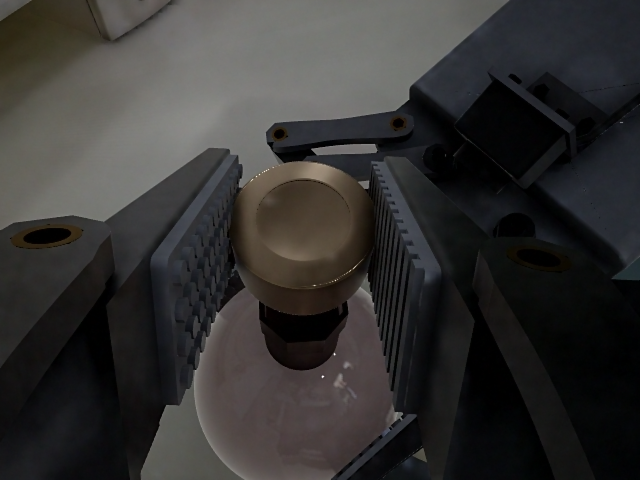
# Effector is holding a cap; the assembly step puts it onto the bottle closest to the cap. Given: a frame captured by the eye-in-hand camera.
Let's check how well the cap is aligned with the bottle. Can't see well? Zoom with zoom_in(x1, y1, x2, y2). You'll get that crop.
zoom_in(180, 120, 440, 380)
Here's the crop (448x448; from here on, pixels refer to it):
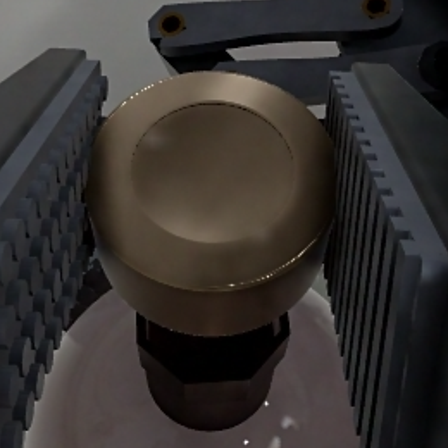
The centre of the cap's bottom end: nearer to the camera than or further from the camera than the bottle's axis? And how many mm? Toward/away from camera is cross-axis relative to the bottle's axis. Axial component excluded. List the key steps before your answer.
Bottom at (212, 230), bottle at (212, 308)
Gap along the axis ≈ 20.1 mm
Pushed straight on, it lands at (210, 293)
Its miss has a component of 14.3 px further from the camera
Scale that way ≈ 6.27 px/mm
Offset = 14.3 / 6.27 = 2.3 mm
=> 2.3 mm further
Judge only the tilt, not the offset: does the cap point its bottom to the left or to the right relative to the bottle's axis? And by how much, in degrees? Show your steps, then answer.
Bottom at (212, 230)
10 mm back along its center line: (212, 190)
If it were straight, that would be at (213, 190)
The difference has a component of 0.9 px to the left
At about 8.55 px/mm, that's 0.9 / 8.55 = 0.1 mm
Its rear end leans asin(0.1 / 10) = 1° that way, so its bottom points to the right
=> 1° right
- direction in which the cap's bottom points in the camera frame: [-0.03, 0.49, 0.87]
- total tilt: 1°
